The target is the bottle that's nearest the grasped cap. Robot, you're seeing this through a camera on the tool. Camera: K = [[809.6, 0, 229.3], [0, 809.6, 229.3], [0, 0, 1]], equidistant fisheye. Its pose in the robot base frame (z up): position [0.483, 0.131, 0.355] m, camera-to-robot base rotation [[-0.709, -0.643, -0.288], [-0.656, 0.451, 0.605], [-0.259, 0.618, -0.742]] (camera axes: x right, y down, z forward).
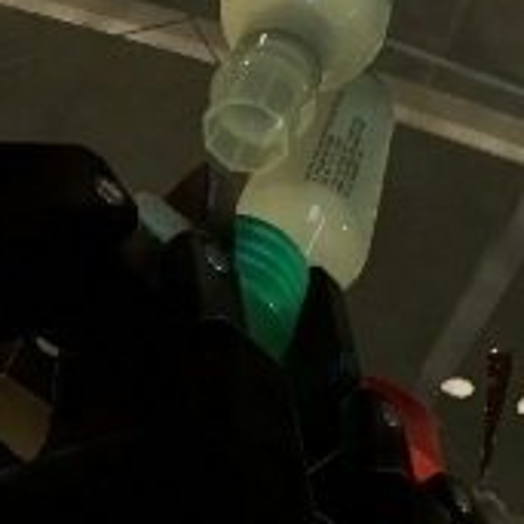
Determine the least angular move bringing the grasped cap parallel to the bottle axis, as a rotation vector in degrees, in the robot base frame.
[0, 0, 0]

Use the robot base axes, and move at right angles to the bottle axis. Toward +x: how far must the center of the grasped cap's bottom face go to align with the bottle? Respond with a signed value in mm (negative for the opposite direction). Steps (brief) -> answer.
Move to the right ≈ -9.5 mm, along [-0.90, -0.43, 0.00]
Move away from the viewer ≈ -4.8 mm, along [-0.43, 0.90, 0.00]
x: -9.5 × -0.9 + -4.8 × -0.43 = 10.6 mm
Final answer: 10.6

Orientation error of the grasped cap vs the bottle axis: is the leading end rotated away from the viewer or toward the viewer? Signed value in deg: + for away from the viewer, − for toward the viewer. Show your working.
If it were straight, the grasped cap would be seen about 44° from end-on
It's seen about 44° from end-on
Its back end leans 44 - 44 = 0°
Final answer: 0

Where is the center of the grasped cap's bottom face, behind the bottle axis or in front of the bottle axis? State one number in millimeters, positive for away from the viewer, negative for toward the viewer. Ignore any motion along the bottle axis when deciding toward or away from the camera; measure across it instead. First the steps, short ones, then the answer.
Leading end at [243, 263], bottle at [245, 136]
Gap along the axis ≈ 31.7 mm
Pushed straight on, it lands at [279, 170]
Its miss has a component of 17.9 px away from the viewer
Scale that way ≈ 3.69 px/mm
Offset = 17.9 / 3.69 = 4.9 mm
Final answer: 4.9

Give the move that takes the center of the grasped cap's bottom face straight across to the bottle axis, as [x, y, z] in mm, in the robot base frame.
[10.7, -0.3, 0.0]
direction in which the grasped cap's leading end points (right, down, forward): [0.26, -0.62, 0.74]
